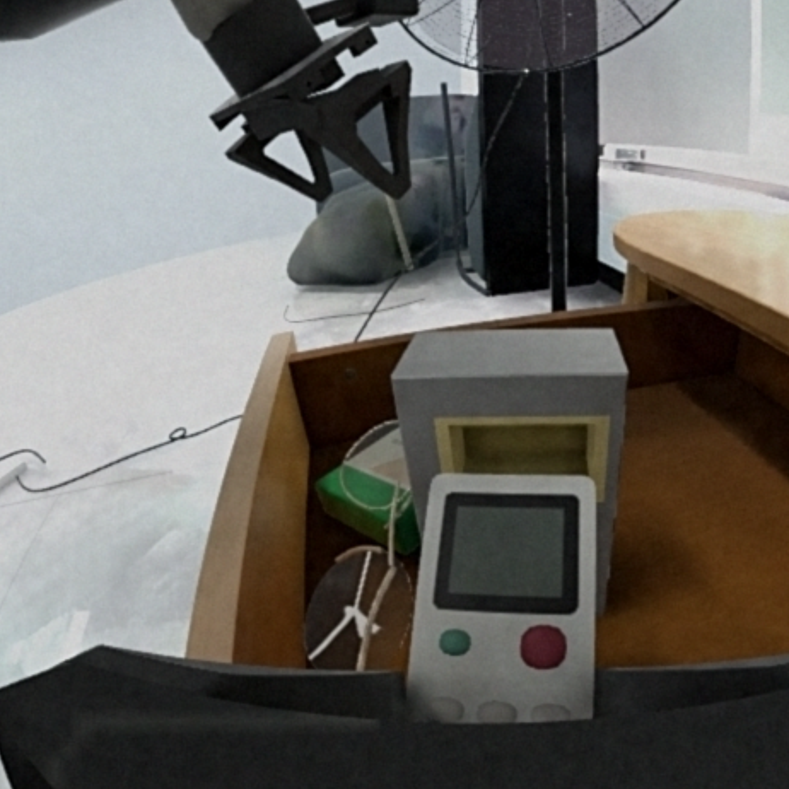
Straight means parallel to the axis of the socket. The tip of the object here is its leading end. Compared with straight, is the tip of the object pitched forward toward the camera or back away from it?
The tip is pitched forward toward the camera.
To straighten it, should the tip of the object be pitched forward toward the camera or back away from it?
The tip should be pitched back away from the camera.
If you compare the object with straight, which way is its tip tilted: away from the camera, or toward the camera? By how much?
Toward the camera, 27 degrees
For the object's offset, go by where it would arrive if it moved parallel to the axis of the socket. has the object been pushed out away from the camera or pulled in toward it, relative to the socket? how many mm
pulled in toward the camera, 8 mm
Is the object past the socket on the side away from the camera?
No
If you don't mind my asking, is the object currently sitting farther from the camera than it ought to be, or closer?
closer
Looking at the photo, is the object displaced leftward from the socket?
Yes
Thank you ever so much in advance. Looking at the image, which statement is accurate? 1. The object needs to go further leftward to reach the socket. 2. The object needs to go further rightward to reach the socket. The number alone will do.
2
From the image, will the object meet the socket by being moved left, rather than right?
No
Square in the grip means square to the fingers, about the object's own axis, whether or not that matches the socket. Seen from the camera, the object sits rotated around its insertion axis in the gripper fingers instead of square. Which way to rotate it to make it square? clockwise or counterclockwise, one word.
clockwise
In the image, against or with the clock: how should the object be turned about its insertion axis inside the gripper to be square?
with the clock
